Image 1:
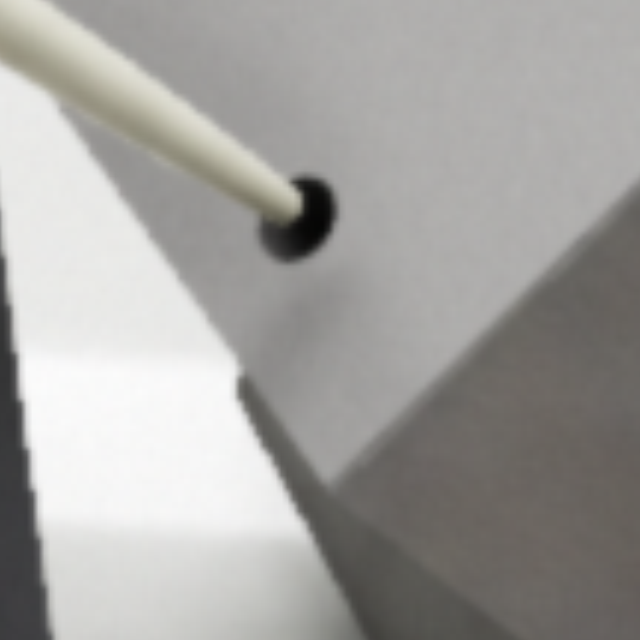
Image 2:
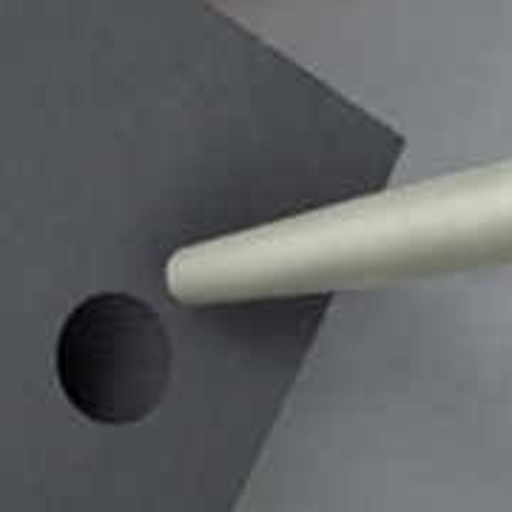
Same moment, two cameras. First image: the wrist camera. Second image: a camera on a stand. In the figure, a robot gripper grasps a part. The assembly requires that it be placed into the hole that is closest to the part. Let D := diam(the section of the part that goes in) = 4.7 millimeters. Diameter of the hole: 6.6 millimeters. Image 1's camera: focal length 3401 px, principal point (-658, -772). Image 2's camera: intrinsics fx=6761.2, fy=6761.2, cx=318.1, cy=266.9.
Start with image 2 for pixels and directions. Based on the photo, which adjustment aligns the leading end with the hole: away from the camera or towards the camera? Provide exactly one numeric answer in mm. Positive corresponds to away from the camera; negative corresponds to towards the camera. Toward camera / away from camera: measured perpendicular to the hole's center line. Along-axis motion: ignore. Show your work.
Image 2: leading end at (184, 278), hole at (114, 358)
Image 1: leading end at (288, 208), hole at (296, 219)
Let g be the gap along the axis, d the offset away from image 2's camera, and s the offset downward in image 2
s ≈ -3.6 mm
In image 2 it looks 3.7 mm out along the axis: 0.49 g + 0.87 d + 0.01 s = 3.7
In image 1 it looks 0.8 mm out along the axis: 0.71 g - 0.29 d + 0.64 s = 0.8
Solving: g = 5.0 mm, d = 1.5 mm
Answer: -1.5

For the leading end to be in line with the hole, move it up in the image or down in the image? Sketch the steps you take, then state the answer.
Leading end at (184, 278), hole at (114, 358)
Gap along the axis ≈ 5.1 mm
Pushed straight in, it lands at (132, 283)
Its miss has a component of 73.4 px up in the image
Scale that way ≈ 20.35 px/mm
Offset = 73.4 / 20.35 = 3.6 mm
Answer: Down

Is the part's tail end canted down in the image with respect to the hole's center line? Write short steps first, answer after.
Leading end at (184, 278)
10 mm back along its center line: (306, 251)
If it were straight, that would be at (290, 267)
The difference has a component of 14.1 px up in the image
At about 21.12 px/mm, that's 14.1 / 21.12 = 0.7 mm
Its tail end leans asin(0.7 / 10) = 4° that way, so its leading end points down in the image
Answer: No

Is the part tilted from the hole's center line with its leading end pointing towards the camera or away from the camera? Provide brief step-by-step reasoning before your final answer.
Leading end at (184, 278)
10 mm back along its center line: (306, 251)
If it were straight, that would be at (290, 267)
The difference has a component of 17.5 px away from the camera
At about 18.05 px/mm, that's 17.5 / 18.05 = 1.0 mm
Its tail end leans asin(1.0 / 10) = 6° that way, so its leading end points towards the camera
Answer: Towards
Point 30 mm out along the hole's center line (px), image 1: (34, 5)
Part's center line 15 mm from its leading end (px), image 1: (162, 123)
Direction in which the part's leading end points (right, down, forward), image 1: [0.70, 0.52, 0.49]
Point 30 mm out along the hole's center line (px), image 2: (441, 331)
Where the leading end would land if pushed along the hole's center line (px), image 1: (331, 243)

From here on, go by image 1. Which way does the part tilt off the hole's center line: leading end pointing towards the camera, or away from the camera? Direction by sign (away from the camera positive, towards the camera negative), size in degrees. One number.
+6

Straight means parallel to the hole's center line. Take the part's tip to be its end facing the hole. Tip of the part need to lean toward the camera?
Yes
